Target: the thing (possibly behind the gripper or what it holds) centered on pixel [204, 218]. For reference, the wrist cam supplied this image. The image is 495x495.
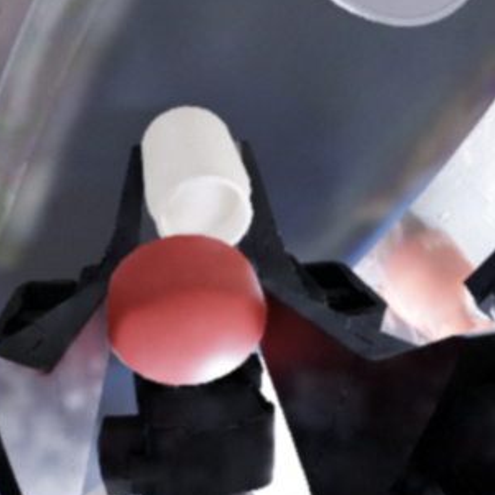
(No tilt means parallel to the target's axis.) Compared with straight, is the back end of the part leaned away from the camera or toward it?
Toward the camera

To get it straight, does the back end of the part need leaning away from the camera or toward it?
Away from the camera

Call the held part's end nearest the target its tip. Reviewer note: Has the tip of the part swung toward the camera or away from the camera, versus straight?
The tip has swung 6° away from the camera.

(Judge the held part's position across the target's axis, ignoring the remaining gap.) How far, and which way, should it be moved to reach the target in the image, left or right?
11 mm right
